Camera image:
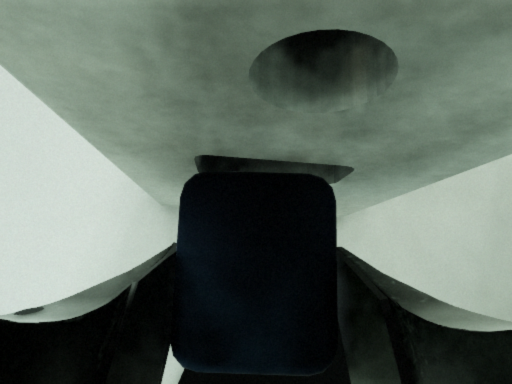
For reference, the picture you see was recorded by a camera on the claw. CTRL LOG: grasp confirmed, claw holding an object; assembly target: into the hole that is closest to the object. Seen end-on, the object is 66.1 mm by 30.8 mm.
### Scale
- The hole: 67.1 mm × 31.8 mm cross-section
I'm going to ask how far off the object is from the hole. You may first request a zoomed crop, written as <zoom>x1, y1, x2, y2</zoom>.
<zoom>70, 84, 370, 384</zoom>
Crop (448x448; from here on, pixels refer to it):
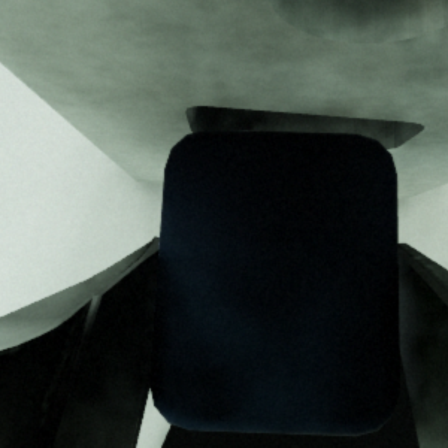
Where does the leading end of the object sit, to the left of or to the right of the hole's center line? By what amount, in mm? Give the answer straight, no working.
5.9 mm left
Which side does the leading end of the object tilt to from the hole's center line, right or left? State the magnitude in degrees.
1° left
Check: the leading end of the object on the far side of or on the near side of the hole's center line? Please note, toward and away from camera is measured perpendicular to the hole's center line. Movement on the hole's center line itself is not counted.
Far side
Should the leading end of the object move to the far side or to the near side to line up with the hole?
Near side
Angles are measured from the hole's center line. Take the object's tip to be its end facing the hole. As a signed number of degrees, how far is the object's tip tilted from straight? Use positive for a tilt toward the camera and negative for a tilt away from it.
+3°
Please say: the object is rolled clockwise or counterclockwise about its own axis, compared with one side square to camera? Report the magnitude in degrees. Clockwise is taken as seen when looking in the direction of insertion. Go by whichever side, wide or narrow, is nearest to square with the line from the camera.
0°
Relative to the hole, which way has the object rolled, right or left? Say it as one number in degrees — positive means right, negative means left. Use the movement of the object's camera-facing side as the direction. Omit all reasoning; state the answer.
-6
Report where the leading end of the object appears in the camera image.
[281, 138]
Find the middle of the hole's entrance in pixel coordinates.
[301, 130]
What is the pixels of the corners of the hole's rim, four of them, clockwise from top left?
[182, 104], [432, 123], [393, 150], [192, 136]
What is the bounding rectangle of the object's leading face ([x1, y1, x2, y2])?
[186, 125, 377, 149]
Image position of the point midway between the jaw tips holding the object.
[278, 238]
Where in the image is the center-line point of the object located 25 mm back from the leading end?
[279, 220]
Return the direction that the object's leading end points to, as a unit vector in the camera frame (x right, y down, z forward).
[0.03, -0.99, 0.17]
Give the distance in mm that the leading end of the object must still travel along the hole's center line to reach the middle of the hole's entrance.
1.6 mm
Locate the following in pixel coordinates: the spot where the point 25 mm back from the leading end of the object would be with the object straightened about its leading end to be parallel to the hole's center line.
[277, 220]
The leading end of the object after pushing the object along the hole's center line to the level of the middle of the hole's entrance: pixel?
[282, 133]
